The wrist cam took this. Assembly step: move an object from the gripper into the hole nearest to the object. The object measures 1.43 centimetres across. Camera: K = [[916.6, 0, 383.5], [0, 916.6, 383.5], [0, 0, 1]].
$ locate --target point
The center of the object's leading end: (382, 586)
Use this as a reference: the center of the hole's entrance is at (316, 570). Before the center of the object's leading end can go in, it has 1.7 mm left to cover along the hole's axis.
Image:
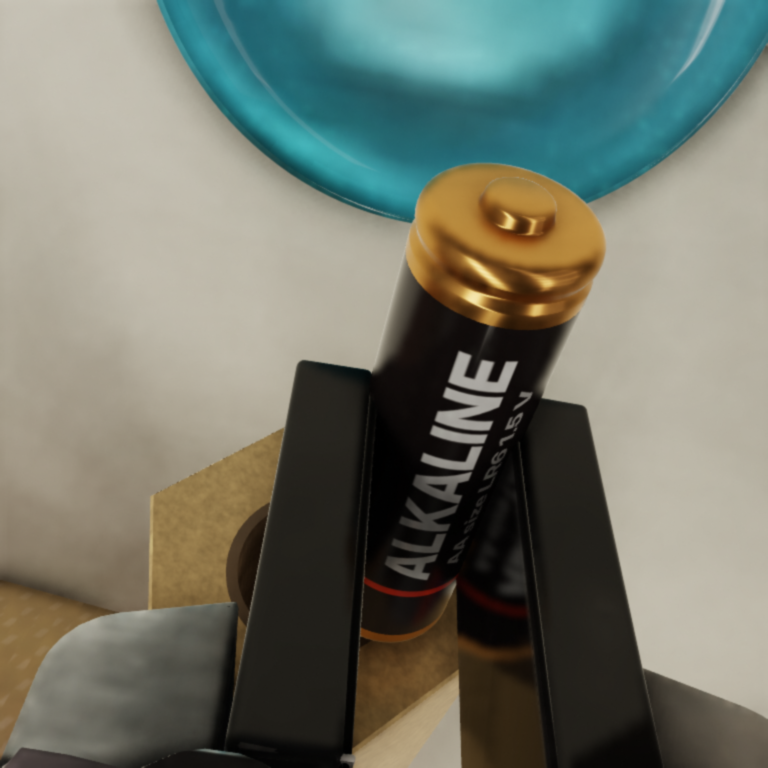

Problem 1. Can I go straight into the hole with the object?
No. Swing the object's rear end 8° to the near side, pivoting on its leading end. Move the object 0.74 cm left. Then guide it straight in.
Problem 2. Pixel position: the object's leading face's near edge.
(366, 643)
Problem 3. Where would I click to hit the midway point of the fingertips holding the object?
(425, 469)
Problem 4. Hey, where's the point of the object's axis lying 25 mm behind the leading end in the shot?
(437, 433)
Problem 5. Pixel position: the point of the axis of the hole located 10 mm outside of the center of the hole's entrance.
(327, 526)
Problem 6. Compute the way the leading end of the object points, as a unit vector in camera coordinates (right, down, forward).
[-0.19, 0.70, 0.69]
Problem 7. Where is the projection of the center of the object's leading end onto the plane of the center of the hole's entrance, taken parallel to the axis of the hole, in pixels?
(380, 593)
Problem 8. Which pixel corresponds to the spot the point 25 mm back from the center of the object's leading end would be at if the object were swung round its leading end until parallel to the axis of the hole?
(430, 464)
